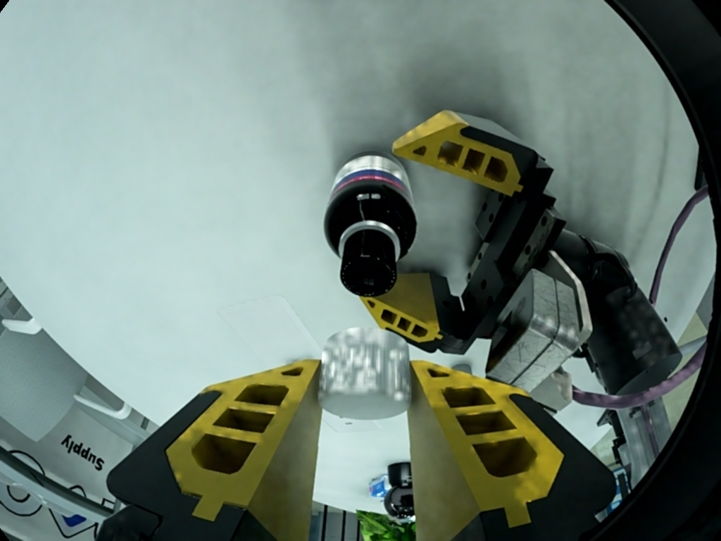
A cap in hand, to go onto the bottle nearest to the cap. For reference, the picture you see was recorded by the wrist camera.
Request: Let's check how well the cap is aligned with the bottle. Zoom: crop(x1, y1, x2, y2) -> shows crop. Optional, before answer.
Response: crop(240, 190, 490, 440)
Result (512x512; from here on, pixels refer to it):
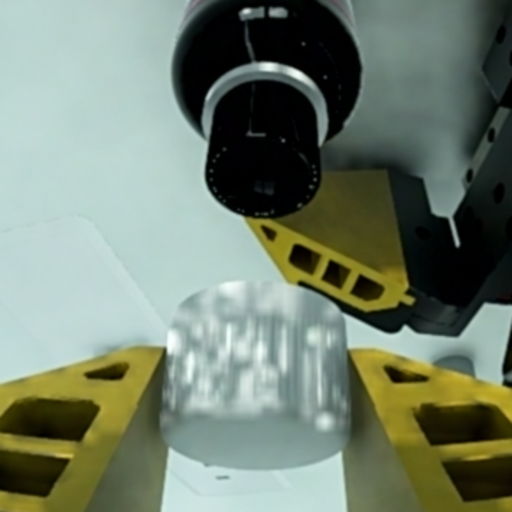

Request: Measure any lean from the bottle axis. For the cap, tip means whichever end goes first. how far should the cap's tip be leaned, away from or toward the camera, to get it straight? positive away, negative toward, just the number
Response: +6°
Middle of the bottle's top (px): [262, 177]
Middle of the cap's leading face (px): [258, 328]
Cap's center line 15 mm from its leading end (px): [255, 417]
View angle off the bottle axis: 41°
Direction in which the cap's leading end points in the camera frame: [0.04, -0.71, 0.71]
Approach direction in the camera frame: [0.05, -0.64, 0.77]
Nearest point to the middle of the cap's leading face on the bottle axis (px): [255, 328]
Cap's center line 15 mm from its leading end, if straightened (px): [254, 413]
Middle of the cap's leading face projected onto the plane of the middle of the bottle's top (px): [264, 178]
